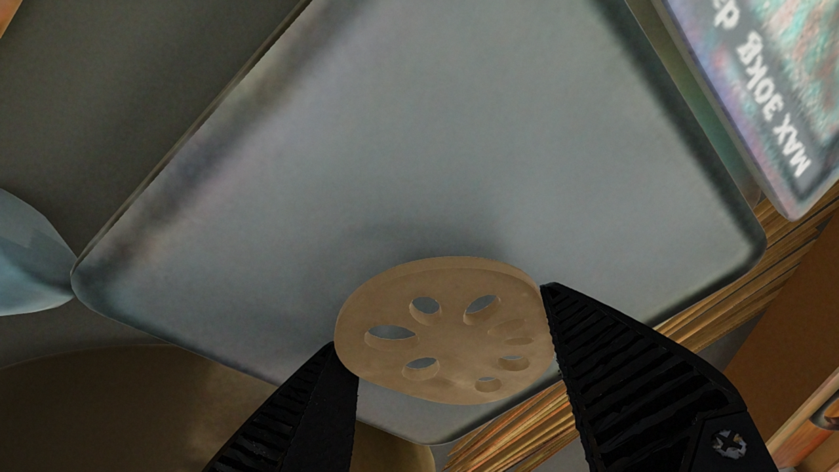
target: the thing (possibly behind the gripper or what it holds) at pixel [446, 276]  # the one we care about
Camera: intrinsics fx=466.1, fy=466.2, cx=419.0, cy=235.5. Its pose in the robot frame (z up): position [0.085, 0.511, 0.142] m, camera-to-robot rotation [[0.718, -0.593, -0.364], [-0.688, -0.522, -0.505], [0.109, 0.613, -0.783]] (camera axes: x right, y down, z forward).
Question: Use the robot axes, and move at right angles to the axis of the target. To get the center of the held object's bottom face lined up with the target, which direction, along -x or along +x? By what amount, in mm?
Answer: +x, 6.9 mm
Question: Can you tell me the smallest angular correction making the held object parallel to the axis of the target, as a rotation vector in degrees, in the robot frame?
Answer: [-1, 7, 0]
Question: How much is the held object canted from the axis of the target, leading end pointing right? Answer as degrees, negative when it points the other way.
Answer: 6
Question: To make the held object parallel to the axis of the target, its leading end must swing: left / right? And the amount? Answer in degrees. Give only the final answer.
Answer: Left, 6°
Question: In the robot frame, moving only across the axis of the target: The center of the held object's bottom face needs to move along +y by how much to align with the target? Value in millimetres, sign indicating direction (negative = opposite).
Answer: 6.7
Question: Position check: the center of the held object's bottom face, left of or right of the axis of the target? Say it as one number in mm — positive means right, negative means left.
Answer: -2.1
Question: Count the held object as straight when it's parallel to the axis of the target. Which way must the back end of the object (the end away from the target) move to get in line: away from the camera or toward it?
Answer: Toward it
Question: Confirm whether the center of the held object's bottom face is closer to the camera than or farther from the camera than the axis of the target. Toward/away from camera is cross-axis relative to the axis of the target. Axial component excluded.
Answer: Farther
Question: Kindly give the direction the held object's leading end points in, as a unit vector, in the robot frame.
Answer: [0.12, 0.01, -0.99]
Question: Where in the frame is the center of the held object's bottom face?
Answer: (452, 337)
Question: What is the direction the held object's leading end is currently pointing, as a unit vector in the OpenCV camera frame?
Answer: [-0.03, -0.69, 0.73]
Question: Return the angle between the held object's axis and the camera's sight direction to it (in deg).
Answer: 56°
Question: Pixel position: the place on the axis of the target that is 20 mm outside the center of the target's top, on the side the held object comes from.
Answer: (458, 327)
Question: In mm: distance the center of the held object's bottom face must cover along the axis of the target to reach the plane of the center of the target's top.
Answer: 15.4 mm
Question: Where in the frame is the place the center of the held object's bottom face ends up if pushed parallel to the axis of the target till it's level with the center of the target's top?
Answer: (444, 298)
